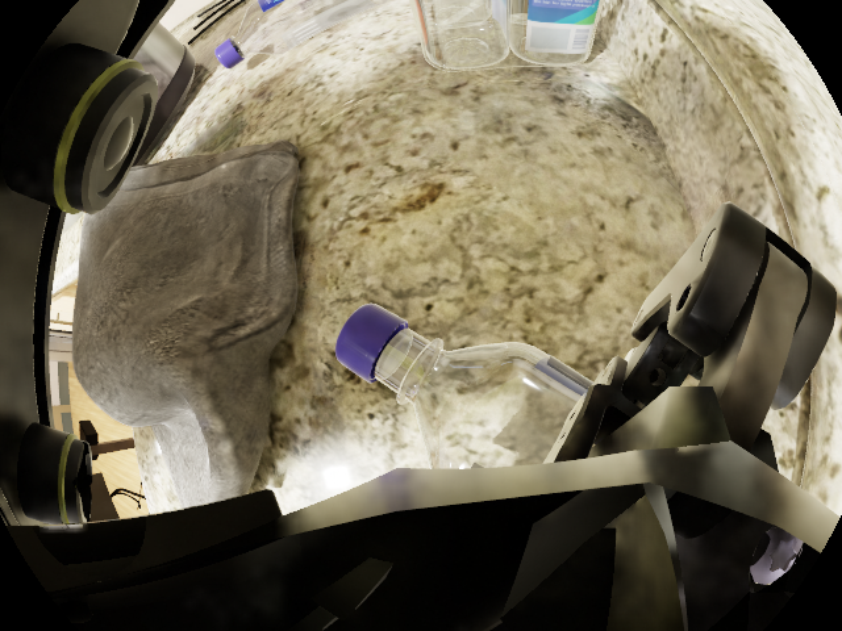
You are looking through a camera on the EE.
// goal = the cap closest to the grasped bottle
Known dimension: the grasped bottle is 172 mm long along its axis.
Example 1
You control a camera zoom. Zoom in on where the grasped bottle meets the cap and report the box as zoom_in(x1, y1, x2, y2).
zoom_in(250, 220, 560, 530)
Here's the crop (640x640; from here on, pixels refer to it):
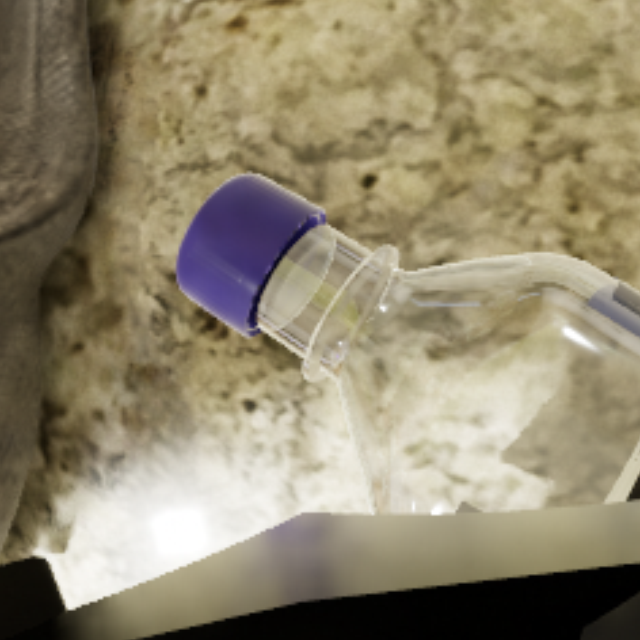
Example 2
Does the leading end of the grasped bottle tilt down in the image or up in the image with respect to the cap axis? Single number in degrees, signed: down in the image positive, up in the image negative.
-2
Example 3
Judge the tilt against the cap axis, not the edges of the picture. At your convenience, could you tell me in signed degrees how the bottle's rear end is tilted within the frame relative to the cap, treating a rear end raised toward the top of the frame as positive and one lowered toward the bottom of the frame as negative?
-2°
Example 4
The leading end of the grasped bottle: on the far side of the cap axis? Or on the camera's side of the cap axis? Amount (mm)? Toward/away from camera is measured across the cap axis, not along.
Can't tell exactly from this view: probably between 4.0 mm to the camera's side and 7.0 mm to the far side. I'd look again from closer, or from another side.
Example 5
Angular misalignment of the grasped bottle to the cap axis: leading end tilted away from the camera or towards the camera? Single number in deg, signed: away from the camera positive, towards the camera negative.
7
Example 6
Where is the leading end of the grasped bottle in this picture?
(295, 277)
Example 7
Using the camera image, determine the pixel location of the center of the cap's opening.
(287, 274)
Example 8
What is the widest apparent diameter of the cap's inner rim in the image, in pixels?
138
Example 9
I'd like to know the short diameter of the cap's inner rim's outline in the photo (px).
32
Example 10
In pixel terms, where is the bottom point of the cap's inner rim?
(251, 334)
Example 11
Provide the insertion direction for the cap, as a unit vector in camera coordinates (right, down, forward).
[-0.85, -0.48, 0.20]
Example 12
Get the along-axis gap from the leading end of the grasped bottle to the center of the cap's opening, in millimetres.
2.4
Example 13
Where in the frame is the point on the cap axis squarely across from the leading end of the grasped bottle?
(296, 280)
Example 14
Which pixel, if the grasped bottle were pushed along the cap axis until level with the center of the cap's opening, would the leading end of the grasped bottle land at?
(286, 272)
